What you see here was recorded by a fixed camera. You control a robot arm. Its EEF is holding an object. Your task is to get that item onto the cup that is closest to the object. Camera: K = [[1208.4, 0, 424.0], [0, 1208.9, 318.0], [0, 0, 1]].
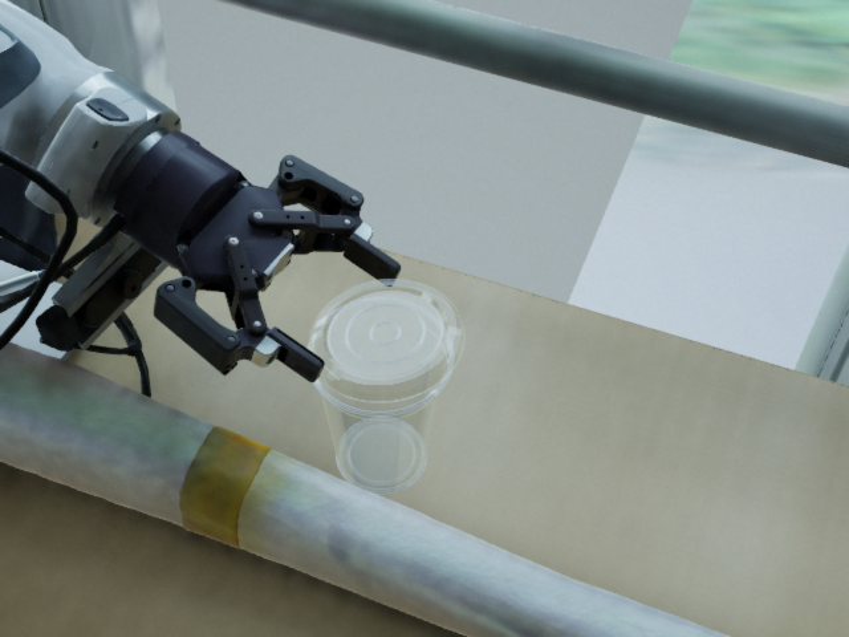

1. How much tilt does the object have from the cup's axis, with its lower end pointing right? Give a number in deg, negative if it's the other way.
6
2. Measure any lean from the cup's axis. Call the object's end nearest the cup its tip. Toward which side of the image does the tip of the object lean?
Right
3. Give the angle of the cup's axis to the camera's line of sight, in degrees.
38
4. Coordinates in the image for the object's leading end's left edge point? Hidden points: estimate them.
(309, 348)
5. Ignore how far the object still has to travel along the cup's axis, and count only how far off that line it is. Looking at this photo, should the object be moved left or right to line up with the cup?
It should be moved left.
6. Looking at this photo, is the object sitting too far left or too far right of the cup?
It's sitting too far right.
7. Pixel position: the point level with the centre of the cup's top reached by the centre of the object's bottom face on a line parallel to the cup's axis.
(386, 355)
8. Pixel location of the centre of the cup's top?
(380, 353)
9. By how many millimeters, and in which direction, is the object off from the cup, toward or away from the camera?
1.7 mm toward the camera
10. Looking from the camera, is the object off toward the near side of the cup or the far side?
Near side
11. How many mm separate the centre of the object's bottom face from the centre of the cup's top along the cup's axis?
13.7 mm
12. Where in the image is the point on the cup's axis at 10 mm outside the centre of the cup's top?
(380, 343)
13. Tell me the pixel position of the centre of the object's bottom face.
(386, 341)
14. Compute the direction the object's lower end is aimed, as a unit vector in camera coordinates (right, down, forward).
[0.09, 0.68, 0.73]
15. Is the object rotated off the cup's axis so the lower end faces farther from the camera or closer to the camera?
Closer
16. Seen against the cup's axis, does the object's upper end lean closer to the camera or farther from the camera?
Farther
